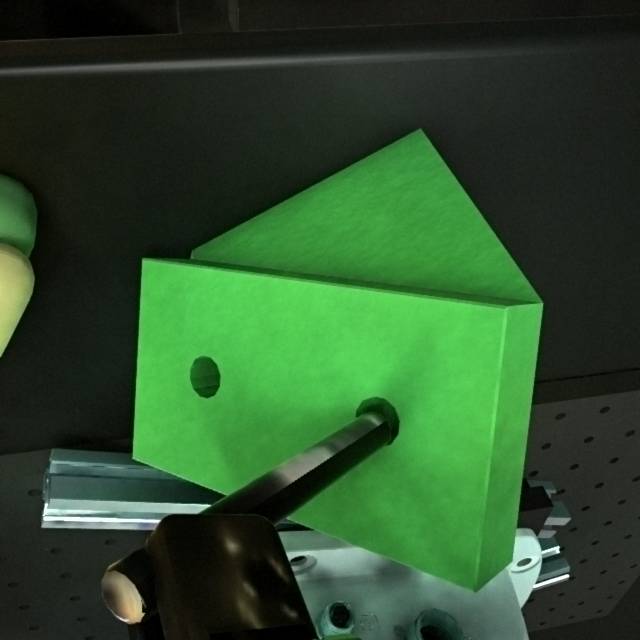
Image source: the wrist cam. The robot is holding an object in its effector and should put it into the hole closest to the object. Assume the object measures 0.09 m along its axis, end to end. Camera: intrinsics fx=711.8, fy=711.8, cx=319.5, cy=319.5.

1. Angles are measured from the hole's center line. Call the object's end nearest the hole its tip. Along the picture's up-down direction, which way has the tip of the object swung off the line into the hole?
Upward

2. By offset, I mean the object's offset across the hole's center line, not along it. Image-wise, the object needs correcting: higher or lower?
Higher

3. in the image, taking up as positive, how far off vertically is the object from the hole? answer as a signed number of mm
-1.6 mm

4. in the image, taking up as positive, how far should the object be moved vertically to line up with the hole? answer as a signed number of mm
+1.6 mm

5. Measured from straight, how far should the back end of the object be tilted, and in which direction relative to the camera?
4°, away from the camera

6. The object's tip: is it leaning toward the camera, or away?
away
